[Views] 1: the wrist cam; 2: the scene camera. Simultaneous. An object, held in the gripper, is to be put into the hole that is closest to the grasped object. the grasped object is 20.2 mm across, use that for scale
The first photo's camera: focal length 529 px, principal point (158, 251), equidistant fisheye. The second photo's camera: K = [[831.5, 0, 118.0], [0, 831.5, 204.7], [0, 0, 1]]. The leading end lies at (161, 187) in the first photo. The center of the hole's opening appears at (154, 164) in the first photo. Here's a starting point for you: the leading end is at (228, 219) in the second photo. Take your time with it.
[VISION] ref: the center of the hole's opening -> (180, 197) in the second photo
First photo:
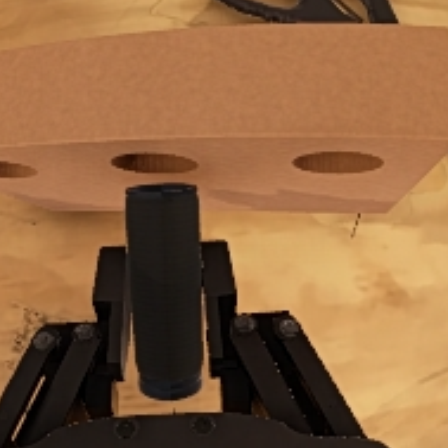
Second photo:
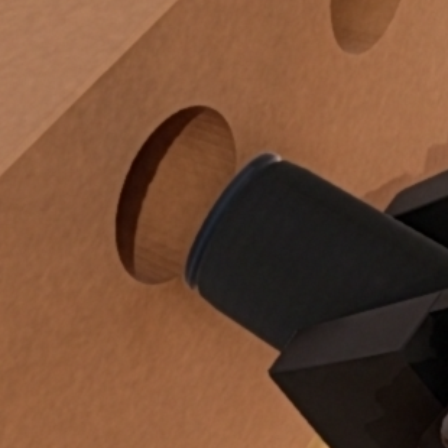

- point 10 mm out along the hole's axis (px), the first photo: (152, 201)
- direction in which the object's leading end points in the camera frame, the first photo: [-0.05, -0.97, -0.24]
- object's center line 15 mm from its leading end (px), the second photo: (335, 285)
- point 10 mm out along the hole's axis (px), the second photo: (245, 223)
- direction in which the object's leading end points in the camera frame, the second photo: [-0.79, -0.51, 0.35]
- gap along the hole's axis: 5.8 mm
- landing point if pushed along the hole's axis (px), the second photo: (191, 204)
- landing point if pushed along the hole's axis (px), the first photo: (162, 166)

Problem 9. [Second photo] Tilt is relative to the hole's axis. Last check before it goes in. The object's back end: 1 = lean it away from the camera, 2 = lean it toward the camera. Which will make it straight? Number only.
2

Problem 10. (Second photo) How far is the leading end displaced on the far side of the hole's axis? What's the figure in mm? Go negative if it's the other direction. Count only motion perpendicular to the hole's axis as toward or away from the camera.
3.2

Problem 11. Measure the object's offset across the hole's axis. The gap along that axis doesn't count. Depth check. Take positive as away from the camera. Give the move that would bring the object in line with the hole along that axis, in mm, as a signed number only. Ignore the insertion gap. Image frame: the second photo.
-3.2

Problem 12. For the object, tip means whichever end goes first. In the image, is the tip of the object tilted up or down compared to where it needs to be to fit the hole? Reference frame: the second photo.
up

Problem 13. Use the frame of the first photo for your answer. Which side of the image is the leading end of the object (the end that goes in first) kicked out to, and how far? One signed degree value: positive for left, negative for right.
5°

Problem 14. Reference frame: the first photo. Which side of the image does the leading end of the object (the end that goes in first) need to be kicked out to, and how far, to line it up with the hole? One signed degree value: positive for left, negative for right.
-5°
